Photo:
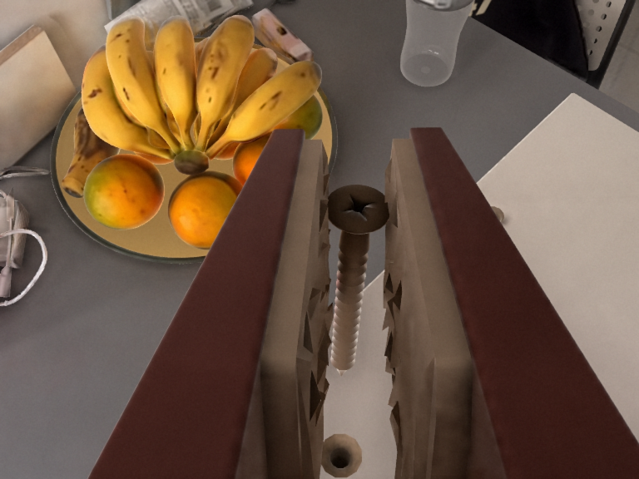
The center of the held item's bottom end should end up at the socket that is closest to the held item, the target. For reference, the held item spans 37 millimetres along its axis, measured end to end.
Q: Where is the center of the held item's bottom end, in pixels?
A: (341, 376)
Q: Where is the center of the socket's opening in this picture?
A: (340, 455)
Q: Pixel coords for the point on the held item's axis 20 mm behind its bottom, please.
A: (348, 297)
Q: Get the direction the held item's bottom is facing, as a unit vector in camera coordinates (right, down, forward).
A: [-0.02, 0.67, 0.74]
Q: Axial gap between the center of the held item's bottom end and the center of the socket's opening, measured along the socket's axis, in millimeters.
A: Can't tell exactly from nearly end-on: about 16 to 29 mm. A look from the side would help.
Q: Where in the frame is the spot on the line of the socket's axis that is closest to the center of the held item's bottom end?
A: (344, 424)
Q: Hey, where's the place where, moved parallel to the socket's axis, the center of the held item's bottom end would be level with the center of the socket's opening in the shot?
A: (337, 414)
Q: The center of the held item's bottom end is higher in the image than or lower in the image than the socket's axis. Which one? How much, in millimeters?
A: 7 mm higher
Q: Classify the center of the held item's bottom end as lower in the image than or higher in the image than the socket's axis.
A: higher
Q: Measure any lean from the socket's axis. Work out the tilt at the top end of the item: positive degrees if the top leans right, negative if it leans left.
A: +2°
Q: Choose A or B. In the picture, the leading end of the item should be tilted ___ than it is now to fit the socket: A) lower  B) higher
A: B
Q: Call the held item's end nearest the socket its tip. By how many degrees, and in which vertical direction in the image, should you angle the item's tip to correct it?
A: 12° up
